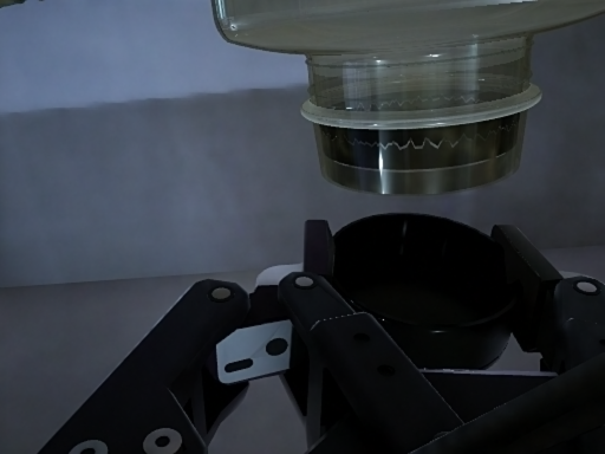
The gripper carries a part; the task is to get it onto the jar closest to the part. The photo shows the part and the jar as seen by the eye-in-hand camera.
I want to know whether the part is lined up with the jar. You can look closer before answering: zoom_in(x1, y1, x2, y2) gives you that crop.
zoom_in(275, 100, 605, 430)
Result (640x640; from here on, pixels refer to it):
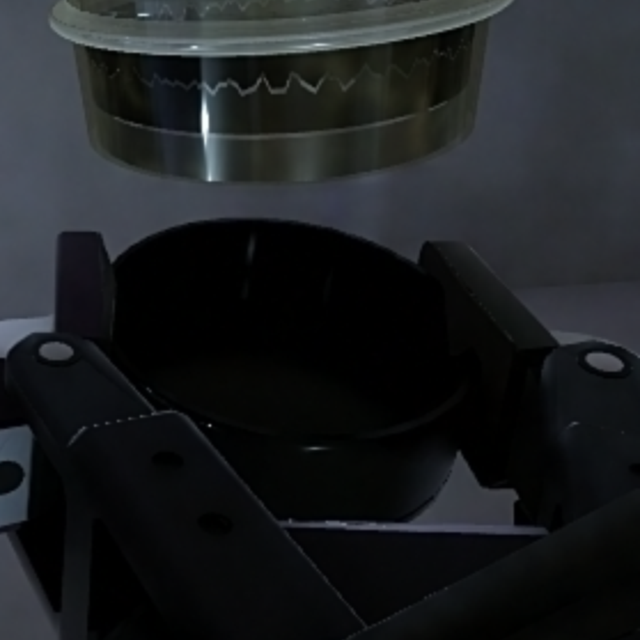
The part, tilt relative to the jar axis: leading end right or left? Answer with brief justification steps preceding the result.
Leading end at [283, 311]
10 mm back along its center line: [273, 366]
If it were straight, that would be at [284, 372]
The difference has a component of 10.4 px left
At about 6.93 px/mm, that's 10.4 / 6.93 = 1.5 mm
Its tail end leans asin(1.5 / 10) = 9° that way, so its leading end points right
Answer: Right
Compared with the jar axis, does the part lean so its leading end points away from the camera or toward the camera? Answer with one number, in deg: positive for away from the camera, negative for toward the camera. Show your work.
Leading end at [283, 311]
10 mm back along its center line: [273, 366]
If it were straight, that would be at [284, 372]
The difference has a component of 4.5 px away from the camera
At about 3.42 px/mm, that's 4.5 / 3.42 = 1.3 mm
Its tail end leans asin(1.3 / 10) = 7° that way, so its leading end points toward the camera
Answer: -7
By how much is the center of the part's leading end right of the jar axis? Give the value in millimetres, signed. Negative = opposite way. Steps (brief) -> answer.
Leading end at [283, 311], jar at [274, 122]
Gap along the axis ≈ 29.0 mm
Pushed straight on, it lands at [280, 116]
Its miss has a component of 6.6 px right
Scale that way ≈ 7.79 px/mm
Offset = 6.6 / 7.79 = 0.8 mm
Answer: 0.8
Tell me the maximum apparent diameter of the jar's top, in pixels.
385 px
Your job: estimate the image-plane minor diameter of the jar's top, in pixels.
111 px
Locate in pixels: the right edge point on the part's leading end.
[482, 335]
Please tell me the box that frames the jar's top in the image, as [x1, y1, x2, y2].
[89, 74, 474, 186]
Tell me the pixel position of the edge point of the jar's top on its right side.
[474, 114]
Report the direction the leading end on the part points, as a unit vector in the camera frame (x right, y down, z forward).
[0.02, -0.85, -0.53]
